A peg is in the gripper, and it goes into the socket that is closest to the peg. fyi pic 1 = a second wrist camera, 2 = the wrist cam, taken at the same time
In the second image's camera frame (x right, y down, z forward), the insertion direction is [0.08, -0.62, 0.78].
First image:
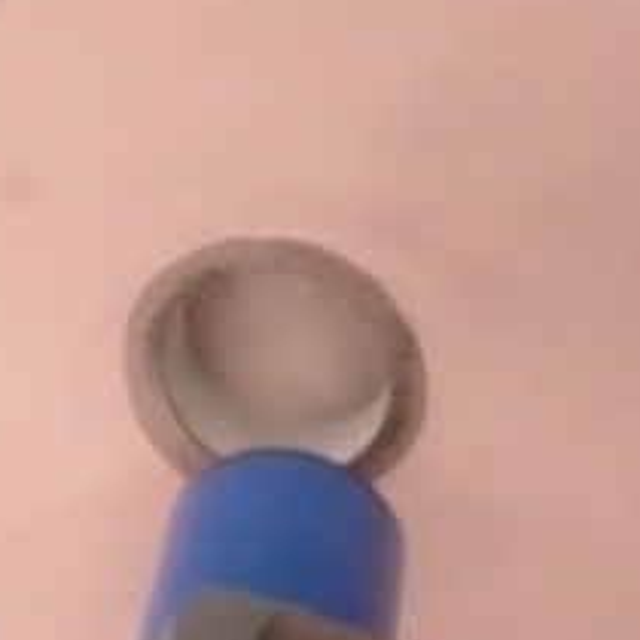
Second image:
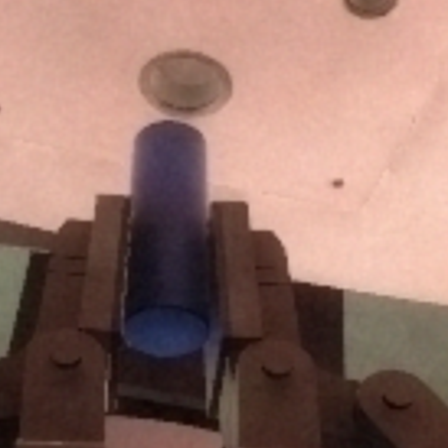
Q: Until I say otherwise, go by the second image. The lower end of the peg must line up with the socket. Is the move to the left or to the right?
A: right
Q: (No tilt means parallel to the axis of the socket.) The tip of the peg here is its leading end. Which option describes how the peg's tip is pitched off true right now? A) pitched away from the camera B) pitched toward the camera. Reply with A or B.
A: A
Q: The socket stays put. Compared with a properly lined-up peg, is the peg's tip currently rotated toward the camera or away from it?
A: The tip is rotated 5.1° away from the camera.
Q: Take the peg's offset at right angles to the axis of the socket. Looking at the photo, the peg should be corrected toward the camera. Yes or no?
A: No
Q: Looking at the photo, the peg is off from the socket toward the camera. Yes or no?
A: Yes
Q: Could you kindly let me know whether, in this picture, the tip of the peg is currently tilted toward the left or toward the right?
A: The tip is tilted toward the left.
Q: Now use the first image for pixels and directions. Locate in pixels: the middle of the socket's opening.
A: [275, 378]
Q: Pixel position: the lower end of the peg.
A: [285, 545]
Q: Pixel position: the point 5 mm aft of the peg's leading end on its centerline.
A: [277, 591]
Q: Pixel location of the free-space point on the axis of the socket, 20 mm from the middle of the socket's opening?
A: [227, 508]
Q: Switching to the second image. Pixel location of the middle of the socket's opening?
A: [185, 84]
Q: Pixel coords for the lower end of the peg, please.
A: [170, 146]
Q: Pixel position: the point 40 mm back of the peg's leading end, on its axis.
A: [166, 292]
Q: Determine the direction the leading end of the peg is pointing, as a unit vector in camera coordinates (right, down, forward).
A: [0.00, -0.55, 0.83]
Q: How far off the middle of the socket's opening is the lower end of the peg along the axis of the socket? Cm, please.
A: 2.37 cm
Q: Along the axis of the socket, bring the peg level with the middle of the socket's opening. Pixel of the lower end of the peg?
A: [179, 71]
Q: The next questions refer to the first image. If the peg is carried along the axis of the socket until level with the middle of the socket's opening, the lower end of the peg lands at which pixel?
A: [336, 386]
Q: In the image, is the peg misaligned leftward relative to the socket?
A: No
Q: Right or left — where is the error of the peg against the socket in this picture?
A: Right
